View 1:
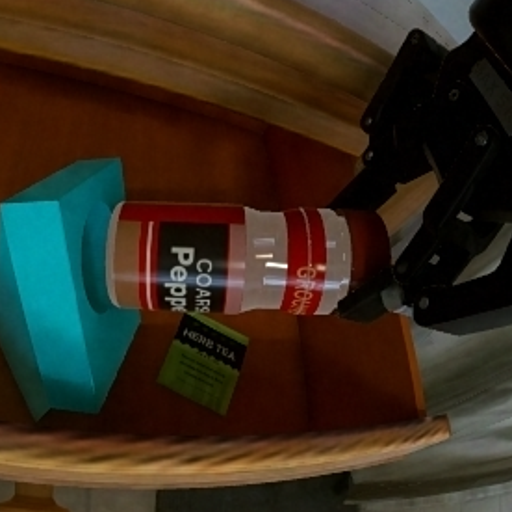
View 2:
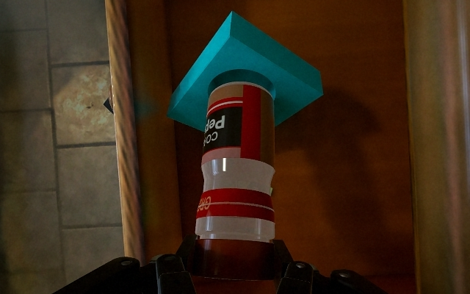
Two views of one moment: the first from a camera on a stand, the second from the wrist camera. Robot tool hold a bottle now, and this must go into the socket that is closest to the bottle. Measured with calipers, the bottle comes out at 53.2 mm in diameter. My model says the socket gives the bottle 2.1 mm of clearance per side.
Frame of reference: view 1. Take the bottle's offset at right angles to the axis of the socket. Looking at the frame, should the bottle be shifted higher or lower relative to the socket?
Lower
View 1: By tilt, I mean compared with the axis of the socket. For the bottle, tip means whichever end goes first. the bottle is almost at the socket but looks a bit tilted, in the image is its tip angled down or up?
its tip is angled up.
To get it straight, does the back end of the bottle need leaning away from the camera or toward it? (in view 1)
Toward the camera
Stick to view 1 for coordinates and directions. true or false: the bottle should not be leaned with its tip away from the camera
false
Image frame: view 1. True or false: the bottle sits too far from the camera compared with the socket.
False
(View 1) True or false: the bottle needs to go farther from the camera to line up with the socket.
True
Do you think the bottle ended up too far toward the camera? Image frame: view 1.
Yes
